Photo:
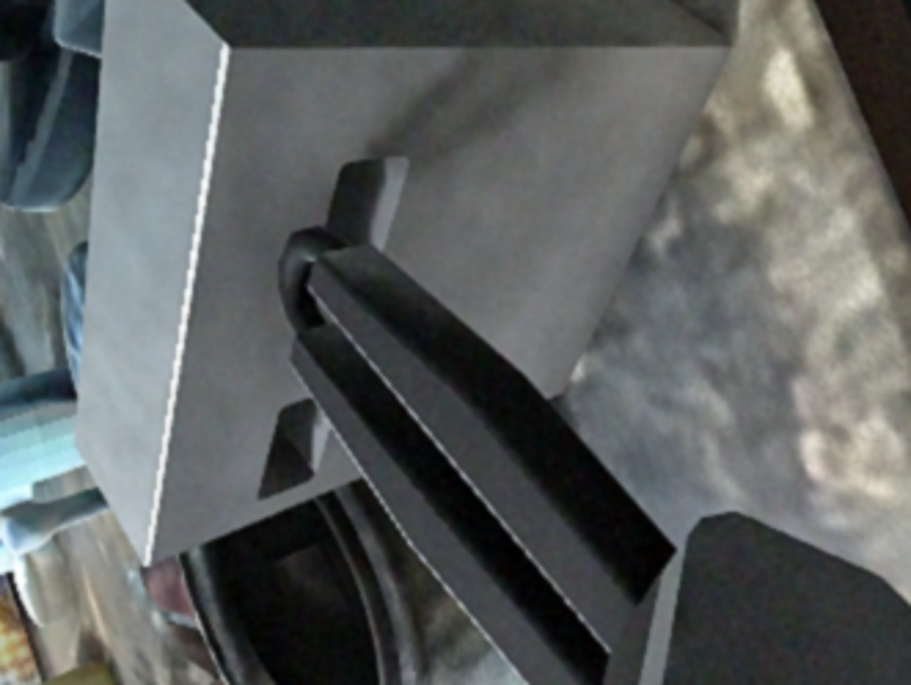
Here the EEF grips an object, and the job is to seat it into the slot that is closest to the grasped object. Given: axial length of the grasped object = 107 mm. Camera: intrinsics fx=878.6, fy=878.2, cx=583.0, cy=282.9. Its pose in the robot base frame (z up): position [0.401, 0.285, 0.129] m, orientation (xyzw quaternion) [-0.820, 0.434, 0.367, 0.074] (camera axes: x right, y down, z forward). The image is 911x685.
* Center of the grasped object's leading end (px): (286, 251)
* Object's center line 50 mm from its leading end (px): (566, 578)
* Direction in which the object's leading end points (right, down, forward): [-0.66, -0.61, 0.44]
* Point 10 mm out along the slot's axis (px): (402, 277)
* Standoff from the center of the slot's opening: 2.2 mm
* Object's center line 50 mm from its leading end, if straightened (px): (565, 578)
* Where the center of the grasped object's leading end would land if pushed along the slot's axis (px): (276, 240)

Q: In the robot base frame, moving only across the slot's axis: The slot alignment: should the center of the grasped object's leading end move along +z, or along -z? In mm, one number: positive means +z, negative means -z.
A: -11.4

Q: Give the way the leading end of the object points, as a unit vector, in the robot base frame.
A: [0.00, 1.00, 0.00]

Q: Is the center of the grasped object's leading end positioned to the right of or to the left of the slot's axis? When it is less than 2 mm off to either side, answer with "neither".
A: Left

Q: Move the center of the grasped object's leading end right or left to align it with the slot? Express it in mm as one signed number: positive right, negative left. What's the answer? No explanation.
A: 8.2

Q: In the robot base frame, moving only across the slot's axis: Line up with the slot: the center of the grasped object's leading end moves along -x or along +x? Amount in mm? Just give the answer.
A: -x, 0.6 mm

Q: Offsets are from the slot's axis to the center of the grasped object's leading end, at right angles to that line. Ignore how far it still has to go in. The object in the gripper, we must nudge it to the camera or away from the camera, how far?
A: Away from the camera, 7.9 mm.

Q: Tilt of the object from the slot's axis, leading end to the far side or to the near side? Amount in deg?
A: Near side, 0.2 degrees

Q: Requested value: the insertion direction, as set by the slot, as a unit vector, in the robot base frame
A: [0.00, 1.00, 0.00]
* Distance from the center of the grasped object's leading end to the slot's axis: 11.4 mm
